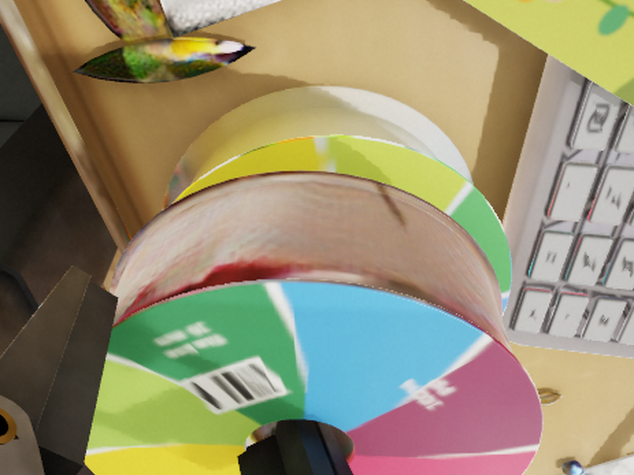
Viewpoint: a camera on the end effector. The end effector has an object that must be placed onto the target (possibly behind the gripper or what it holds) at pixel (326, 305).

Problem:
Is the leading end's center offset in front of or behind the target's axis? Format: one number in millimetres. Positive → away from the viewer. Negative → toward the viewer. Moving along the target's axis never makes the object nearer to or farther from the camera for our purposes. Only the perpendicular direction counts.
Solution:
-10.2
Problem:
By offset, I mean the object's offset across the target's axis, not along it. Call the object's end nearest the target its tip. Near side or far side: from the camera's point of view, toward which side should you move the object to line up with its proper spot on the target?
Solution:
Far side
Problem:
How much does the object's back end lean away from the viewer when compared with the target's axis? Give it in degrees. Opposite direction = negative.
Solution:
+4
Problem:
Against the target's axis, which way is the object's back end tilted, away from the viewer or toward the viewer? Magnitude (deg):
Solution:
4° away
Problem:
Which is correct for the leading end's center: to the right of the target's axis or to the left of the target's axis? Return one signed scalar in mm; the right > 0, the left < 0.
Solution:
-8.1
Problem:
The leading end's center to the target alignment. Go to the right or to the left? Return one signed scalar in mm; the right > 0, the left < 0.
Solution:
+8.1
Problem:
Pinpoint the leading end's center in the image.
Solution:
(303, 332)
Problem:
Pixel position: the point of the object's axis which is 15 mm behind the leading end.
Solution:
(302, 371)
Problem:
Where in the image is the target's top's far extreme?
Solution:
(332, 421)
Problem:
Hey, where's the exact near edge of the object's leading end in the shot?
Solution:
(286, 169)
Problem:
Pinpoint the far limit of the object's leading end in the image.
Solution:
(314, 436)
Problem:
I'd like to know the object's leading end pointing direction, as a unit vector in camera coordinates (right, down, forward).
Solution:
[0.04, -0.64, 0.77]
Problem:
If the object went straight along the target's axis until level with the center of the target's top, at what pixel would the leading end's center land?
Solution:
(301, 285)
